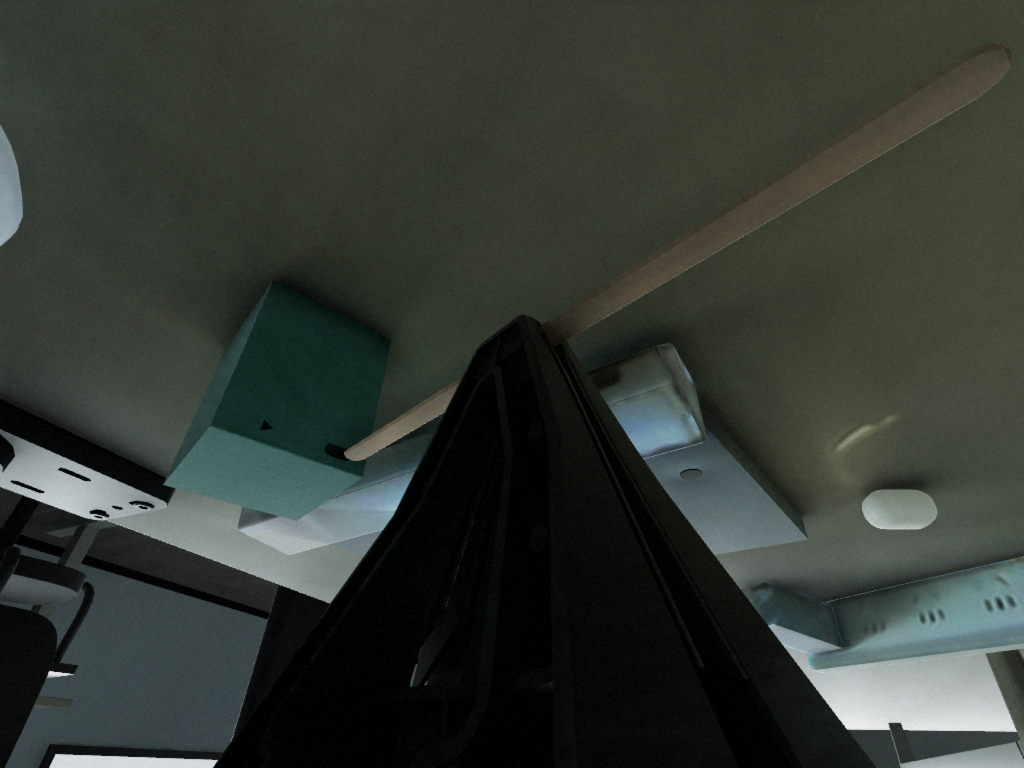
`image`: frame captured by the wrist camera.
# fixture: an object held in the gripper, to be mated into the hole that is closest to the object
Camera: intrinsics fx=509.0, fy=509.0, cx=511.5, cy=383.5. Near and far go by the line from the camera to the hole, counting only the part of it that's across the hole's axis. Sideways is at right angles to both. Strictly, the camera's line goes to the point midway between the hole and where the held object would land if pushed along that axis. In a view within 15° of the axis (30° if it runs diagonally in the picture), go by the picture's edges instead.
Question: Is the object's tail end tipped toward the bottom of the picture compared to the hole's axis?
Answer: Yes

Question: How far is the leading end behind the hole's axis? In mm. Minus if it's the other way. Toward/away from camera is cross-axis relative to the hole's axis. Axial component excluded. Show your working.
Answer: Leading end at x=350, y=457, hole at x=338, y=452
Gap along the axis ≈ 9.1 mm
Pushed straight in, it lands at x=335, y=468
Its miss has a component of 12.5 px toward the viewer
Scale that way ≈ 3.11 px/mm
Offset = 12.5 / 3.11 = 4.0 mm
=> -4.0

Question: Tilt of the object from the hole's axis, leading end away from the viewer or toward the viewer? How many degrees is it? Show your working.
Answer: If it were straight, the object would be seen about 33° from end-on
It's seen about 30° from end-on
Its tail end leans 33 - 30 = 3° toward the viewer, so its leading end points away from the viewer
=> Away, 3 degrees

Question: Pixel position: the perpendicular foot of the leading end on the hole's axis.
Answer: x=353, y=441

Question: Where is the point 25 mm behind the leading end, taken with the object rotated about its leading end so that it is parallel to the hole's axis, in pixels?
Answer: x=398, y=423
